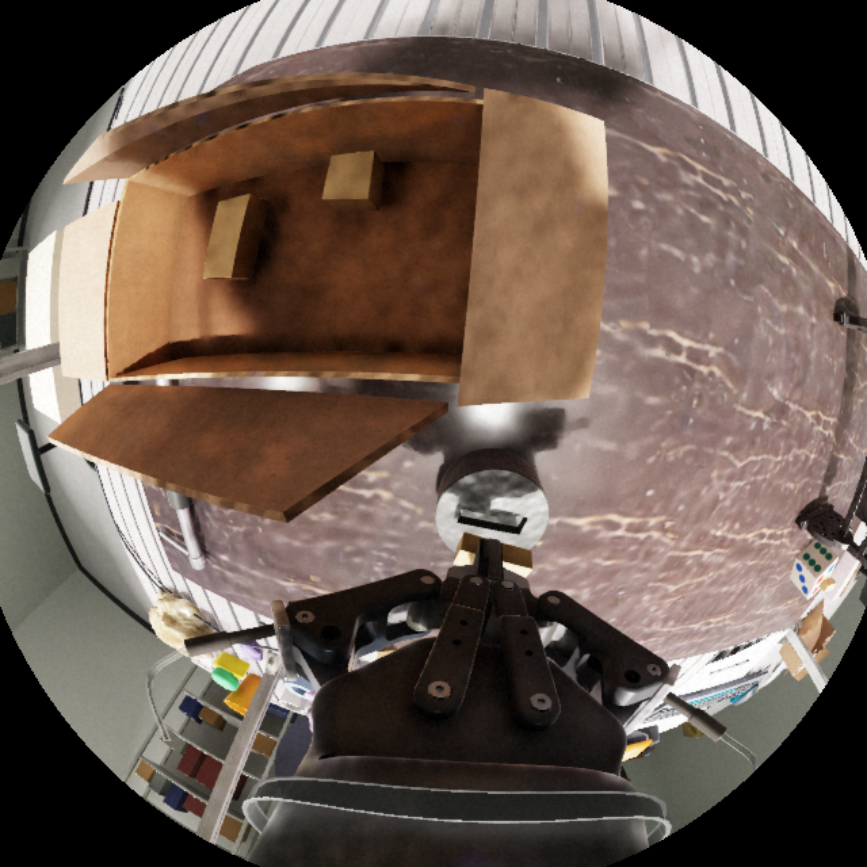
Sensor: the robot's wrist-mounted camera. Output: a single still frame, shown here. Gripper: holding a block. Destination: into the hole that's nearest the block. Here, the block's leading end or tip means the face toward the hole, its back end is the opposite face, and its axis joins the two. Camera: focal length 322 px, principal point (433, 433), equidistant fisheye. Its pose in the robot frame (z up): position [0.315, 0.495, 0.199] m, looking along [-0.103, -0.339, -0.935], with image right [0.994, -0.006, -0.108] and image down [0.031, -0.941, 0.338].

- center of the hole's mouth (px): (492, 520)
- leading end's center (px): (494, 548)
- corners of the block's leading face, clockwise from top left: (463, 530), (531, 550), (522, 564), (457, 545)
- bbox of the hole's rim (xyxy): [456, 504, 528, 535]
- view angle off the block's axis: 44.3 degrees
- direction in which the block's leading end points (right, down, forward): [0.21, -0.41, 0.89]
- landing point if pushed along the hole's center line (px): (492, 525)

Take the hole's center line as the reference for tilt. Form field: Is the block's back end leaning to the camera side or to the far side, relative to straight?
The back end leans 3.5° to the far side.

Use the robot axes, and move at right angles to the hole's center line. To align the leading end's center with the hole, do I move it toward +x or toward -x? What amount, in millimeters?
0 mm

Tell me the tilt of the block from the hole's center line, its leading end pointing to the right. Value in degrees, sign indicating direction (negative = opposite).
6.3

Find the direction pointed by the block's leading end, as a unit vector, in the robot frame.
[0.10, 0.08, -0.99]

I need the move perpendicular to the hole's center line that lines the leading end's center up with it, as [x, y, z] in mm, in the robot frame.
[-0.4, 3.7, 0.0]

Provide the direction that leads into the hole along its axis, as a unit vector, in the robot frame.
[0.00, 0.00, -1.00]

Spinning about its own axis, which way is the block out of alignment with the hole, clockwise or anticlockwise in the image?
It's out clockwise.

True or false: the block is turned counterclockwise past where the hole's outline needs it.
False

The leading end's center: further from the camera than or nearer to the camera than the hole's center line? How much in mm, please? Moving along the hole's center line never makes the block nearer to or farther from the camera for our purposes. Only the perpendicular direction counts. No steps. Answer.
further, 4 mm
